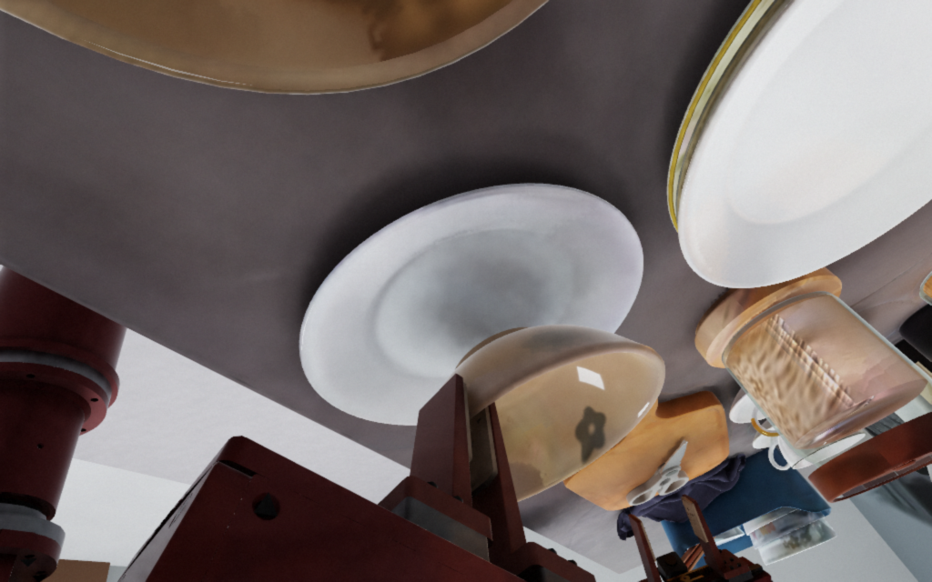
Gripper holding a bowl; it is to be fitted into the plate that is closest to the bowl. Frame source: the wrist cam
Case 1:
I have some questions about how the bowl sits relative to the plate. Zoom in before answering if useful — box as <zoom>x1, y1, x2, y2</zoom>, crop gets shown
<zoom>100, 12, 670, 582</zoom>
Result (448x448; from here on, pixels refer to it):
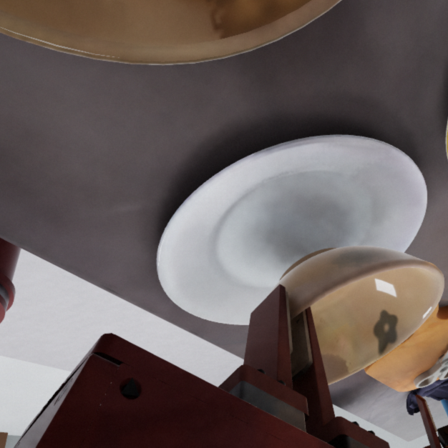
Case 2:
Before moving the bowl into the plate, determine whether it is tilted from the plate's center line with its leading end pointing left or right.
Left
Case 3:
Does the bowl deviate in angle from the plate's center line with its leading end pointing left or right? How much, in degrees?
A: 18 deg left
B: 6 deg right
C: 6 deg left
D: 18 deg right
C
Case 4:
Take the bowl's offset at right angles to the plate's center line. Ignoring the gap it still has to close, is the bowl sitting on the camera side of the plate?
No
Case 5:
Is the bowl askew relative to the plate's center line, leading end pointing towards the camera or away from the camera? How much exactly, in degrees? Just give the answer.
Away, 1 deg
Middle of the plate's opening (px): (301, 254)
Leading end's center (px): (315, 277)
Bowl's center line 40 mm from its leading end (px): (343, 326)
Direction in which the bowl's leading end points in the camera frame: [-0.38, -0.65, 0.66]
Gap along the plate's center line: 6 mm
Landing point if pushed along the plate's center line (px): (312, 270)
